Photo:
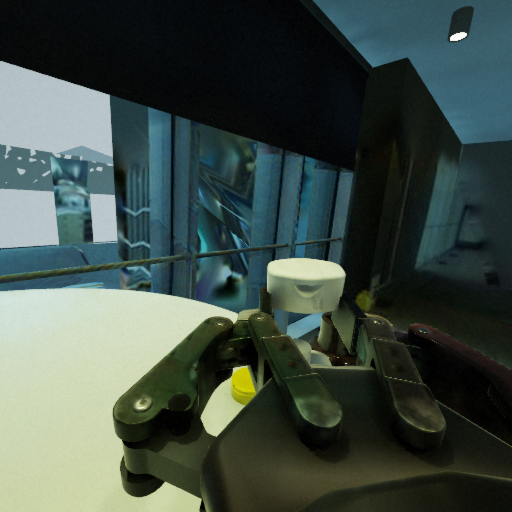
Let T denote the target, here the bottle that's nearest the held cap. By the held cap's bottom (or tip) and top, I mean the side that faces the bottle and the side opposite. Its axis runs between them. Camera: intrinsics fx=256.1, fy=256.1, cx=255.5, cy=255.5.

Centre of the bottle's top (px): (297, 345)
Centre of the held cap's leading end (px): (302, 300)
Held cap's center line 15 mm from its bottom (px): (304, 279)
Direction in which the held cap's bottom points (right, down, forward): [-0.02, 0.92, 0.38]
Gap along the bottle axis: 32.0 mm
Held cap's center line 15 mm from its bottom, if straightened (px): (304, 277)
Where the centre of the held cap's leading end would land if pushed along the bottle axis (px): (297, 344)
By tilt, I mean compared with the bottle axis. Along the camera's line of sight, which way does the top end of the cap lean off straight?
Toward the camera
